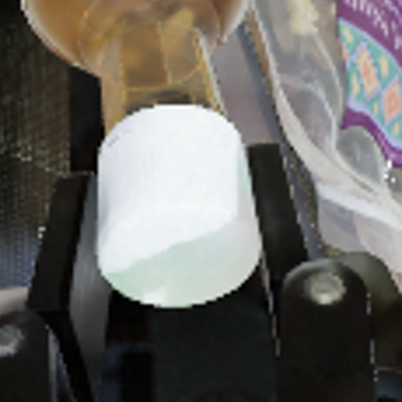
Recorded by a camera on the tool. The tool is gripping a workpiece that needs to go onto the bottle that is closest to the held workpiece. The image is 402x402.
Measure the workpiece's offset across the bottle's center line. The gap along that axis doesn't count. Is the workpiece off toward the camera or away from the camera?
away from the camera
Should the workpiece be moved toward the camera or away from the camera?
toward the camera
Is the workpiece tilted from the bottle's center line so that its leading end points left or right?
right
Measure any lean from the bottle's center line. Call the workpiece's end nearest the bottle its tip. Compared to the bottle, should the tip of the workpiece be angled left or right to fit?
Left.
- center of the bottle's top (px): [168, 130]
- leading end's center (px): [171, 158]
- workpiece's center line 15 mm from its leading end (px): [174, 218]
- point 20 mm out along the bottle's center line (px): [182, 208]
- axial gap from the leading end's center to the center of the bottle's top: 3.9 mm
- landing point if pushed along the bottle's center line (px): [168, 144]
